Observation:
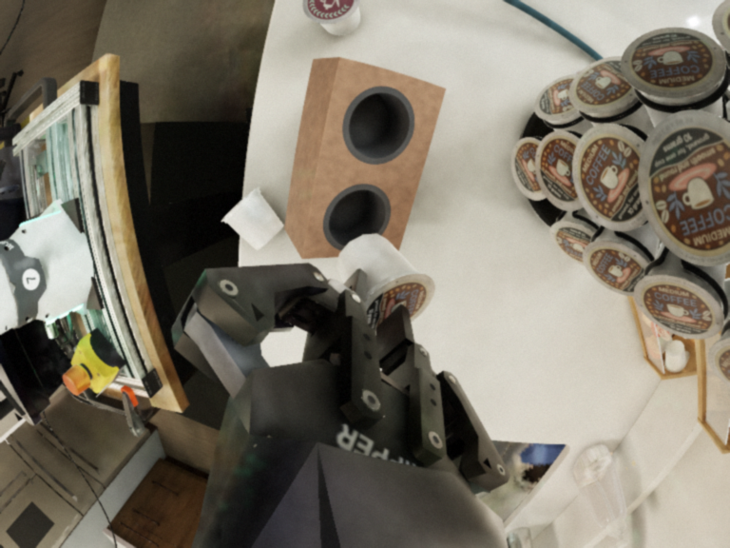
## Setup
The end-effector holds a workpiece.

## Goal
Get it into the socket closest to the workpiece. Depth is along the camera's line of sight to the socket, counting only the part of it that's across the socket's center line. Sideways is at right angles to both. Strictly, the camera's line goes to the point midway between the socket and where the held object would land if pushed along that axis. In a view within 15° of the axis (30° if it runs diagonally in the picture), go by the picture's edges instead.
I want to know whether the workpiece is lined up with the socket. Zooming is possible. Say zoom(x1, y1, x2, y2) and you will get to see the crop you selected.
zoom(250, 180, 420, 350)
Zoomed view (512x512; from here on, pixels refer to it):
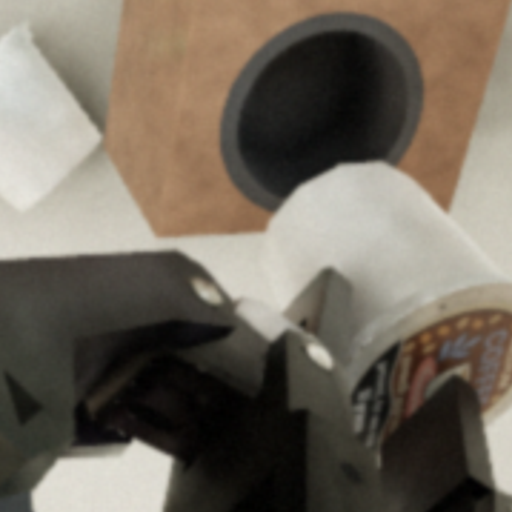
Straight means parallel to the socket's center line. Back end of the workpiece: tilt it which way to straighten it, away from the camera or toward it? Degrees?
Toward the camera, 6.4°
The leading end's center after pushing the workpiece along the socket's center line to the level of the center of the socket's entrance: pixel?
(276, 156)
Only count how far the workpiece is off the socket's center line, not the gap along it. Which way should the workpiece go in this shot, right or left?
It should go right.
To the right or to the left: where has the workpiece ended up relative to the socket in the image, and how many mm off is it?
To the left, 15.0 mm
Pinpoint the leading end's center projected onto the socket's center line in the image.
(396, 186)
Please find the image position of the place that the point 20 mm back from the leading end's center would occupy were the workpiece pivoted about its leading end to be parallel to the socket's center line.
(384, 279)
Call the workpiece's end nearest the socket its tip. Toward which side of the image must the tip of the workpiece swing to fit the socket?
Left
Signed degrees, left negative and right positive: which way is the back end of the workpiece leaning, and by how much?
-6.2°
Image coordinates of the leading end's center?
(340, 229)
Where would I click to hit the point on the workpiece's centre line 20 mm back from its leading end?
(381, 291)
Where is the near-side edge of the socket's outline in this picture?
(271, 59)
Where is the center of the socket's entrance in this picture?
(325, 118)
